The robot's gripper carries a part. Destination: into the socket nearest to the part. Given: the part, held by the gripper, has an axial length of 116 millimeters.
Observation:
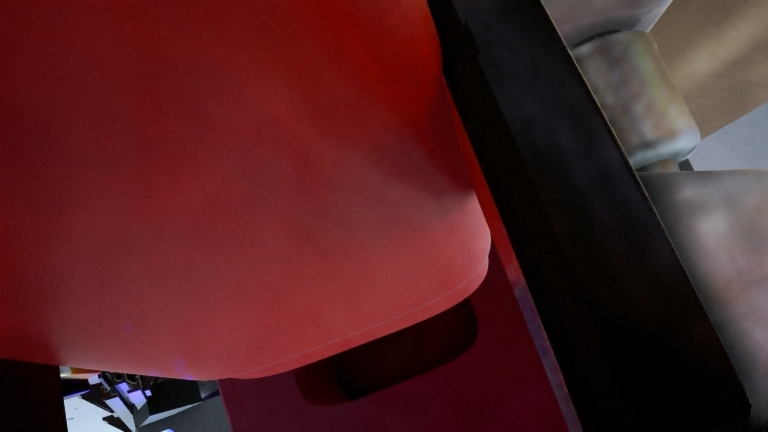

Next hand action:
Tilt the part's back end 7° left and 2° toward the bottom of the picture, pivoting on its leading end. Shift the part 13.6 mm left and 4.9 mm toward the bottom of the picture. Then slide it straight in.
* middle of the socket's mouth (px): (379, 336)
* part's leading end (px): (337, 277)
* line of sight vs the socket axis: 17°
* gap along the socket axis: 65.0 mm
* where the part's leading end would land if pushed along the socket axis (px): (440, 312)
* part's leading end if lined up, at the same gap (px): (245, 316)
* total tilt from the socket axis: 8°
